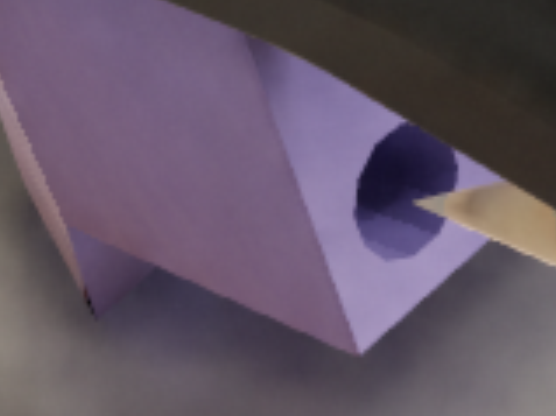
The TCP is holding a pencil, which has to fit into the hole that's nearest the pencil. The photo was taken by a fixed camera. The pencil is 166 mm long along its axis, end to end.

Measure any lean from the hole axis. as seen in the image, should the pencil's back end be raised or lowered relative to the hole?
it should be lowered.
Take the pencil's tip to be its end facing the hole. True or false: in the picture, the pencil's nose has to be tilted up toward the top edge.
True
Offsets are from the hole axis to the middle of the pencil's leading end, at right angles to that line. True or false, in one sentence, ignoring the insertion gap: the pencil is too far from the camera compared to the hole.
False, it is not too far from the camera.
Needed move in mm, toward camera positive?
-5.9 mm
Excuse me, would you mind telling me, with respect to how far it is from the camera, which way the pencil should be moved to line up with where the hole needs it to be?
Farther from the camera
